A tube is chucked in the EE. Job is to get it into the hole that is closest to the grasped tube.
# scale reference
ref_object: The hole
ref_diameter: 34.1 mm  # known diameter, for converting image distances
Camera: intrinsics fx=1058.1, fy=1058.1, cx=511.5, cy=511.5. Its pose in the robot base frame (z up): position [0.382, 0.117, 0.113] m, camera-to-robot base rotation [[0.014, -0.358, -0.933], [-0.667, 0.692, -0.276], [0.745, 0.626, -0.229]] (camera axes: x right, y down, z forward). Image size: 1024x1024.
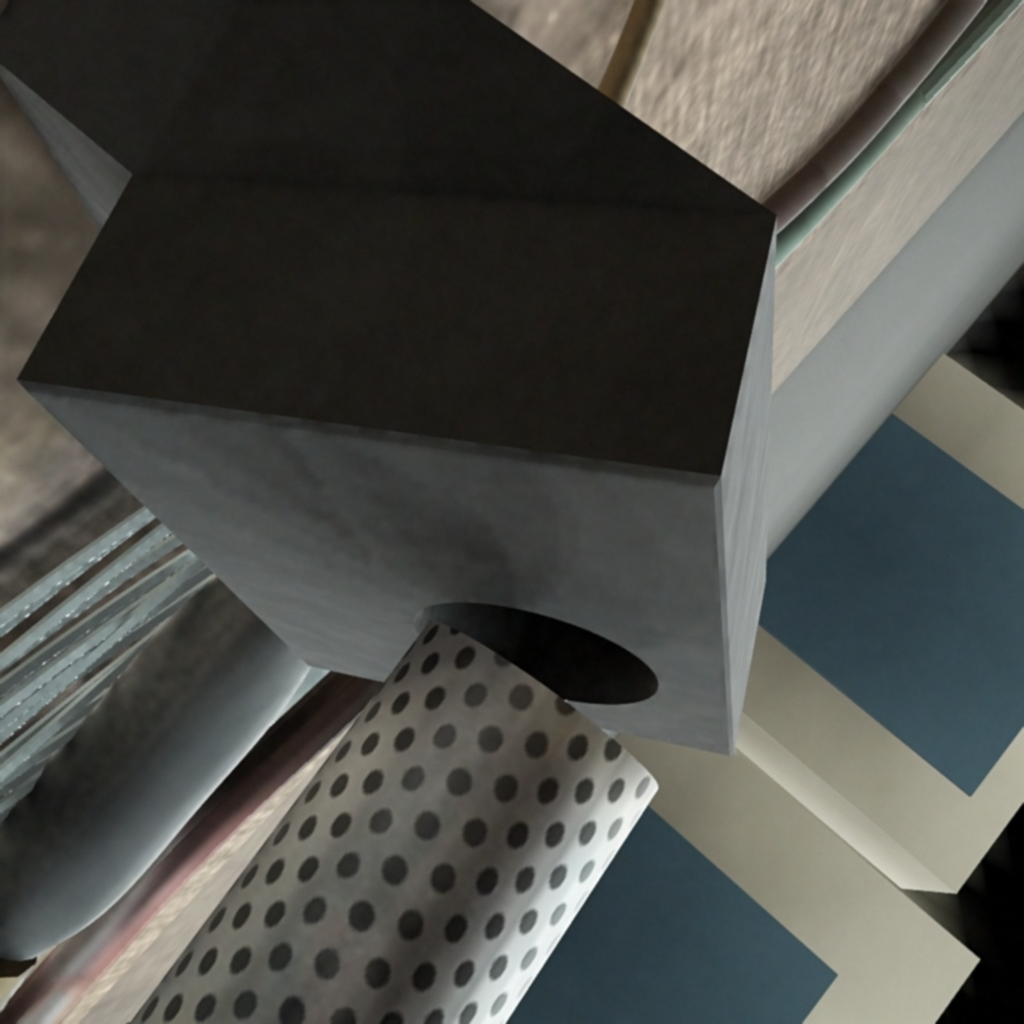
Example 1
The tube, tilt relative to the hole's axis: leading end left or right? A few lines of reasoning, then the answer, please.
Leading end at [540, 705]
30 mm back along its center line: [385, 926]
If it were straight, that would be at [468, 971]
The difference has a component of 94.1 px left
At about 9.2 px/mm, that's 94.1 / 9.2 = 10.2 mm
Its tail end leans asin(10.2 / 30) = 20° that way, so its leading end points right
=> right
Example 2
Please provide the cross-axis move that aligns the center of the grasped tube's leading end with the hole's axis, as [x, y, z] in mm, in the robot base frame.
[-15.0, 2.2, -1.9]
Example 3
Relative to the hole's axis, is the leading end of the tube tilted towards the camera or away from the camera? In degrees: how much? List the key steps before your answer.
If it were straight, the tube would be seen about 75° from end-on
It's seen about 83° from end-on
Its tail end leans 83 - 75 = 8° away from the camera, so its leading end points towards the camera
=> 8° towards
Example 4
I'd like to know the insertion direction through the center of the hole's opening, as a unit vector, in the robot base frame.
[-0.08, -0.89, -0.44]
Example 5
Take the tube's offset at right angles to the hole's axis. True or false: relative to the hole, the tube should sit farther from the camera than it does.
True
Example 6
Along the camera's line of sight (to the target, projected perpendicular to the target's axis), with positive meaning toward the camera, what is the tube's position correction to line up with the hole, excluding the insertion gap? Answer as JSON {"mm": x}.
{"mm": -15.1}
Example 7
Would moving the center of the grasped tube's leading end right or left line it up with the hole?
left
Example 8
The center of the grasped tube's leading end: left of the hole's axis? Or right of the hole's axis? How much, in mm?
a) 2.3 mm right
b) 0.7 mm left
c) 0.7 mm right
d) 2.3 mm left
a
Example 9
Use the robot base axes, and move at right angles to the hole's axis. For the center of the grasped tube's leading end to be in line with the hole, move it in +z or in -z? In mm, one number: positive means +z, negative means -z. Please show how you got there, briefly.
Move right ≈ -2.3 mm, along [-0.02, -0.44, 0.90]
Move away from the camera ≈ 15.1 mm, along [-1.00, 0.08, 0.02]
z: -2.3 × 0.9 + 15.1 × 0.02 = -1.8 mm
=> -1.8
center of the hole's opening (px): [534, 657]
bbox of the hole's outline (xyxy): [414, 602, 657, 704]
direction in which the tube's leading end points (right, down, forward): [0.58, -0.77, 0.25]
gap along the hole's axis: 10.3 mm
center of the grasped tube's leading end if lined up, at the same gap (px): [514, 729]
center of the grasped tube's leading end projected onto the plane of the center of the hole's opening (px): [561, 626]
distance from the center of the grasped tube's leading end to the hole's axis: 15.2 mm
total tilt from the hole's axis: 22°
